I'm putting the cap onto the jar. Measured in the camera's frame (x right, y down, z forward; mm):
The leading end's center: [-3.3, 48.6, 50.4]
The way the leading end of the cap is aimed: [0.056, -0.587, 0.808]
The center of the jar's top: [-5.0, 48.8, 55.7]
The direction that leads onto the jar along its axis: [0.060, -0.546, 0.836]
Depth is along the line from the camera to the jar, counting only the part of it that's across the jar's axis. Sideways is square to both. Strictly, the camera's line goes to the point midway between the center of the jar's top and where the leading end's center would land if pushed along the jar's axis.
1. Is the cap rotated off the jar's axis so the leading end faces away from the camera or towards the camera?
towards
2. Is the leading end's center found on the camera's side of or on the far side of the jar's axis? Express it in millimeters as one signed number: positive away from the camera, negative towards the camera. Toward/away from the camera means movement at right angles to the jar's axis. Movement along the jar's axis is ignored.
-3
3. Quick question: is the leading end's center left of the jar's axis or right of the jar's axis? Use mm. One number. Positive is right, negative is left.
2
